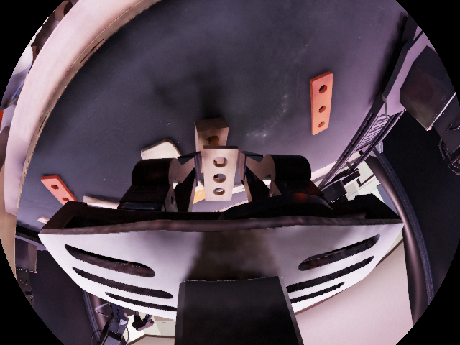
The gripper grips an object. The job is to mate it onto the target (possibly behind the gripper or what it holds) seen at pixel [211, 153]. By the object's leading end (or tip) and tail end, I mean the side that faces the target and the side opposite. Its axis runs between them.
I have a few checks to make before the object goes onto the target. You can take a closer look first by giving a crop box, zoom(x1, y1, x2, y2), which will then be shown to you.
zoom(140, 80, 260, 200)
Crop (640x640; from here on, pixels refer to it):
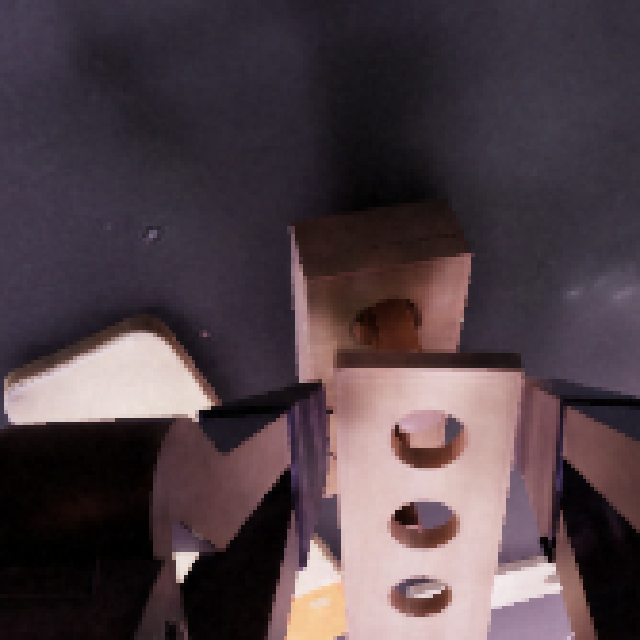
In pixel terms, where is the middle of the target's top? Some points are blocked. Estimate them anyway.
(382, 393)
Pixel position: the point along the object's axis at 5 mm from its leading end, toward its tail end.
(421, 528)
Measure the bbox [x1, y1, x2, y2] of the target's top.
[302, 252, 475, 500]
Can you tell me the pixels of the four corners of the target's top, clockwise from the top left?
(302, 278), (475, 252), (439, 473), (314, 500)
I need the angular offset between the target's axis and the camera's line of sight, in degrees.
54°
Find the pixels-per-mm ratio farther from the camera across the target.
3.0
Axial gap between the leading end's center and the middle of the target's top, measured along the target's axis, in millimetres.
26.5 mm
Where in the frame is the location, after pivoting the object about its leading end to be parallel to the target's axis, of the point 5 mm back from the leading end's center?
(428, 531)
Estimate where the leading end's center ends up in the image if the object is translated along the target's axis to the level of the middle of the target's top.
(383, 394)
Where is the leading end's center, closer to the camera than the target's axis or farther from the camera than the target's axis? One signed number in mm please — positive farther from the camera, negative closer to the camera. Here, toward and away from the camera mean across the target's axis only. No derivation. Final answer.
0.5
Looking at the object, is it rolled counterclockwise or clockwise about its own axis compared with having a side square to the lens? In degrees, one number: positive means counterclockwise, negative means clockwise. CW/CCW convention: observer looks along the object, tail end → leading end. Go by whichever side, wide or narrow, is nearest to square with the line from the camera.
-4
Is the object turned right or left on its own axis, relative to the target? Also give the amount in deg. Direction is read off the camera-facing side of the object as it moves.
Right, 1°
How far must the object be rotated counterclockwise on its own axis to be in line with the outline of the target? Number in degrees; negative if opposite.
1
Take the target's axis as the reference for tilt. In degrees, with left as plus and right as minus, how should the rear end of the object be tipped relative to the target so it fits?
-11°
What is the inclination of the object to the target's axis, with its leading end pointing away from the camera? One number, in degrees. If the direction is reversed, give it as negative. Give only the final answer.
18
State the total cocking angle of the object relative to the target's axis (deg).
21°
